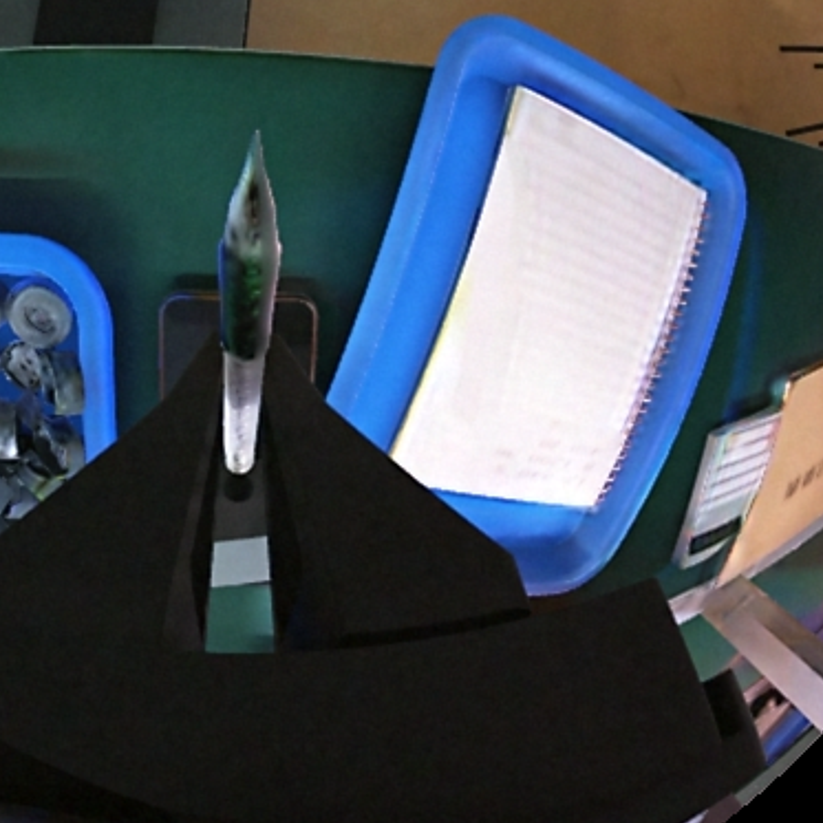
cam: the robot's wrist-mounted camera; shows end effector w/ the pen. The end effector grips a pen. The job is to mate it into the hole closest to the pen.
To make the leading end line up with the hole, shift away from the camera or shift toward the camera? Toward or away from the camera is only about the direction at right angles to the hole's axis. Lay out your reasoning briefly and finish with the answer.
Leading end at (239, 461), hole at (237, 488)
Gap along the axis ≈ 11.2 mm
Pushed straight in, it lands at (238, 476)
Its miss has a component of 12.0 px away from the camera
Scale that way ≈ 2.51 px/mm
Offset = 12.0 / 2.51 = 4.8 mm
=> Toward

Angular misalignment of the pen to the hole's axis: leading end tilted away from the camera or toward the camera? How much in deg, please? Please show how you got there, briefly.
If it were straight, the pen would be seen about 28° from end-on
It's seen about 17° from end-on
Its back end leans 28 - 17 = 11° toward the camera, so its leading end points away from the camera
=> Away, 11 degrees

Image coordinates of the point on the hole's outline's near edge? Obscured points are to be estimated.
(237, 502)

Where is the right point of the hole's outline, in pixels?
(254, 489)

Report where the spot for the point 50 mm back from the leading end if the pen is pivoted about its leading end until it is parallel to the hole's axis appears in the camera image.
(244, 370)
